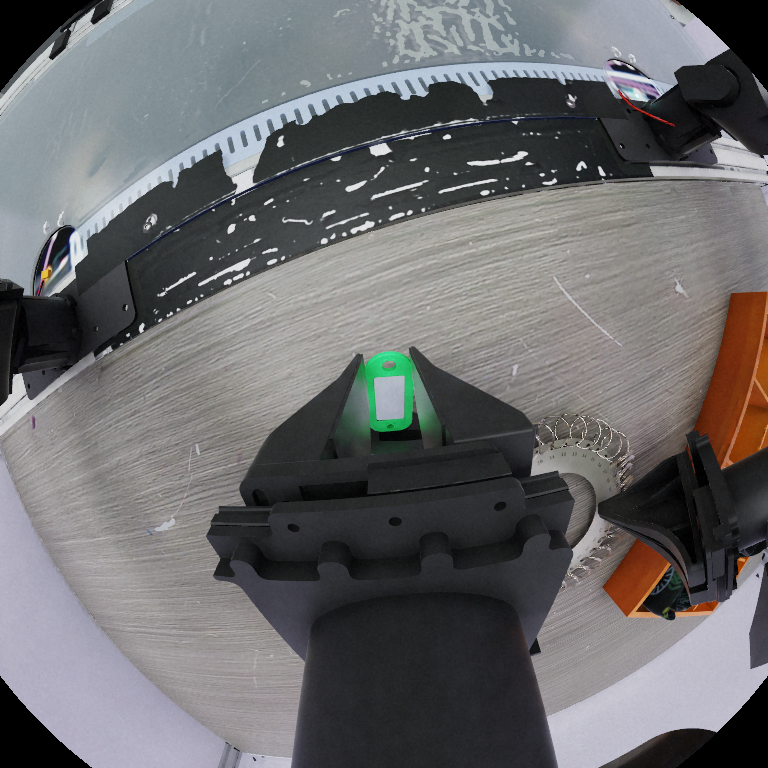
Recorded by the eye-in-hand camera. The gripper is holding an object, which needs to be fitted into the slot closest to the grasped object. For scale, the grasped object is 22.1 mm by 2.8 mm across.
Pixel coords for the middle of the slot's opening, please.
(403, 435)
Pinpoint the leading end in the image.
(390, 429)
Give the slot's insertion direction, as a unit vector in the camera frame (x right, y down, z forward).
[0.02, 0.73, 0.68]
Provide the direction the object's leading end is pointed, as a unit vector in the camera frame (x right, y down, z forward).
[0.03, 0.75, 0.66]
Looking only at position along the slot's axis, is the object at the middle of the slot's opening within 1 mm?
no
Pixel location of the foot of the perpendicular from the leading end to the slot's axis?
(403, 429)
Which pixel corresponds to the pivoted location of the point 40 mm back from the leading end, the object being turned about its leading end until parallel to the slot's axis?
(389, 372)
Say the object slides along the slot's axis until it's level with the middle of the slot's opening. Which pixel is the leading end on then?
(390, 436)
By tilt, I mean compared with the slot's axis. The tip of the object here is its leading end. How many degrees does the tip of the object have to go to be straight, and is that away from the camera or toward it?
1.9°, away from the camera
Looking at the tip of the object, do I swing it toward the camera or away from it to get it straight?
Away
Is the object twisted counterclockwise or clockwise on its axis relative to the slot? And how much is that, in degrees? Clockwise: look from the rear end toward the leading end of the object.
counterclockwise, 2.6°
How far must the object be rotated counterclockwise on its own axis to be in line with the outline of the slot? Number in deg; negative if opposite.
-2.6
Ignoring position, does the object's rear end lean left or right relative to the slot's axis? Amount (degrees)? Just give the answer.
left, 0.6°
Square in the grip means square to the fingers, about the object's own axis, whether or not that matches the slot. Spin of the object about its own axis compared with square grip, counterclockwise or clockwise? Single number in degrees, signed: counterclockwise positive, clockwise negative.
1.8
